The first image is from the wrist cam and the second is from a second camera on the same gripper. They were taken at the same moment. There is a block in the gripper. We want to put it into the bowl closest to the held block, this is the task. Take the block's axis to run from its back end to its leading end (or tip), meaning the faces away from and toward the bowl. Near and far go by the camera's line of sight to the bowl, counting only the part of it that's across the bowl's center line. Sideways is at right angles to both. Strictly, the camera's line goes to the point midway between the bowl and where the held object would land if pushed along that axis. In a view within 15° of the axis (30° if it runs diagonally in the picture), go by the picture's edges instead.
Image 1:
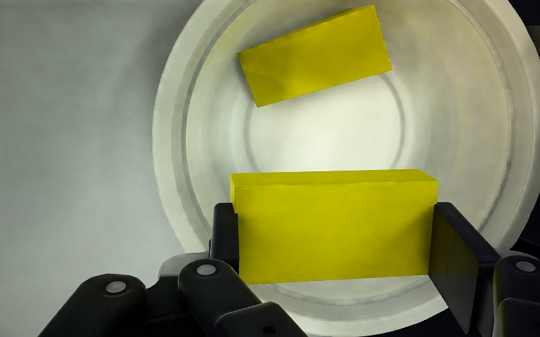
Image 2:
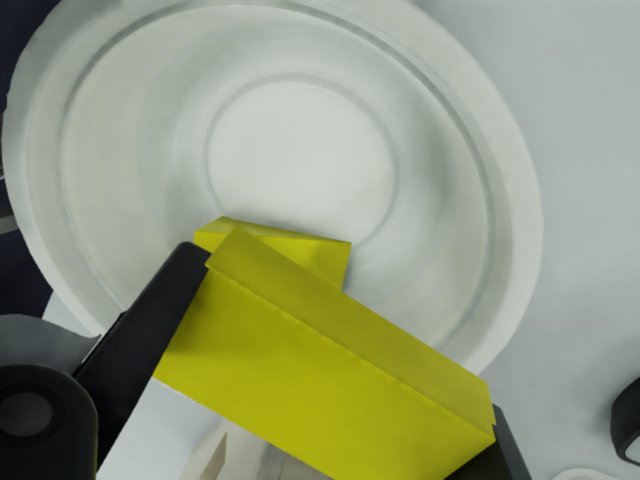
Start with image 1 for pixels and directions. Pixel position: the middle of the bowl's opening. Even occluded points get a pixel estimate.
(360, 143)
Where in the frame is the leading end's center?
(324, 216)
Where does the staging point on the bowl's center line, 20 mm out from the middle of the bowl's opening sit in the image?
(377, 149)
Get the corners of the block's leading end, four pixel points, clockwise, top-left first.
(230, 172), (418, 168), (411, 256), (230, 265)
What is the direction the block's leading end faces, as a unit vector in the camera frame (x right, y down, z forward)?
[-0.15, -0.23, 0.96]
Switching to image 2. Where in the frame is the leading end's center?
(326, 351)
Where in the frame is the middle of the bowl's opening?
(252, 260)
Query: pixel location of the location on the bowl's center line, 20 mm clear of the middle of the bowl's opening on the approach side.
(227, 305)
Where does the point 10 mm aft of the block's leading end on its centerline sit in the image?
(318, 386)
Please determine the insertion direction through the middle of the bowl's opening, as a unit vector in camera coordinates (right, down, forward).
[0.19, -0.53, 0.82]
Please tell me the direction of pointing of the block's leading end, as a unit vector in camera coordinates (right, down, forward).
[0.17, -0.46, 0.87]
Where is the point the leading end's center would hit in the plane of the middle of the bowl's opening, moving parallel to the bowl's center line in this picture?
(350, 256)
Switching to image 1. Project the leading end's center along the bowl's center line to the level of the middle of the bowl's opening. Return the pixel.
(303, 194)
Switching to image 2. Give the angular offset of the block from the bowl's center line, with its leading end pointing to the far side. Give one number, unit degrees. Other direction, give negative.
5
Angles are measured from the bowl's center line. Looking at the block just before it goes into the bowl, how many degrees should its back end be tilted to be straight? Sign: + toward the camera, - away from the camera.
-5°
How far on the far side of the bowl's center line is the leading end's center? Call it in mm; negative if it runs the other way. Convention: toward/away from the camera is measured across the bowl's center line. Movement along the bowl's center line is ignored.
-14.5
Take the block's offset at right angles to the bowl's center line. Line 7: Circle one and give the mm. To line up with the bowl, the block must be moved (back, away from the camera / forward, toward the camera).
Back, away from the camera, 14.5 mm
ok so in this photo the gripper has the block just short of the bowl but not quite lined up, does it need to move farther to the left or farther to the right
farther to the left
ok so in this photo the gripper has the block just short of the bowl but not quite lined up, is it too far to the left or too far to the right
too far to the right
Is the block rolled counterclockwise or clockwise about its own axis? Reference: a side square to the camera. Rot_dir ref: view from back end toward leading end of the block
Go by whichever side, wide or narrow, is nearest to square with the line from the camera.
clockwise
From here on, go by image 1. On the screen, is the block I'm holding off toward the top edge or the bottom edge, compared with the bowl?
bottom
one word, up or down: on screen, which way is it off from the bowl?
down
